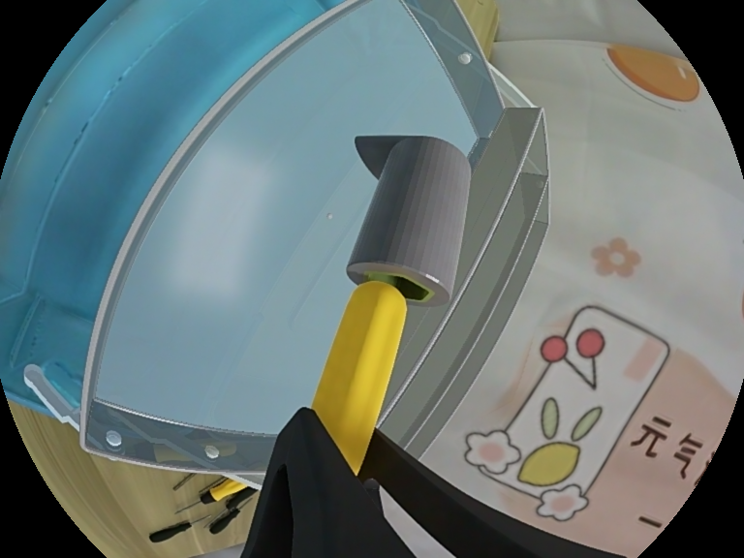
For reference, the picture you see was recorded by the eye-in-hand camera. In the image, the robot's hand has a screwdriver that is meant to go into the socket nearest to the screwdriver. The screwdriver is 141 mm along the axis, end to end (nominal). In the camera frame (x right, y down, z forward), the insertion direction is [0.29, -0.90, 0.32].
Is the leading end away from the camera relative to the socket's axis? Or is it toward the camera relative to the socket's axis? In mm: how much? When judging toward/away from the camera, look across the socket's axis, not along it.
away, 2 mm
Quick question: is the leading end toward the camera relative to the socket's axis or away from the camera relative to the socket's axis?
away
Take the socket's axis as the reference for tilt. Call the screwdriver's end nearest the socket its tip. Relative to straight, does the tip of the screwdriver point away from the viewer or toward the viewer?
away
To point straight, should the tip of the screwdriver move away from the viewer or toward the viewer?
toward
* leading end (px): [382, 288]
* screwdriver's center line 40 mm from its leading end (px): [341, 420]
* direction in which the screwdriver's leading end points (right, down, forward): [0.28, -0.84, 0.47]
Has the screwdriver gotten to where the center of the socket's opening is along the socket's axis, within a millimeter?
yes
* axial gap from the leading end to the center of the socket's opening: 1 mm
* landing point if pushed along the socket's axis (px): [383, 286]
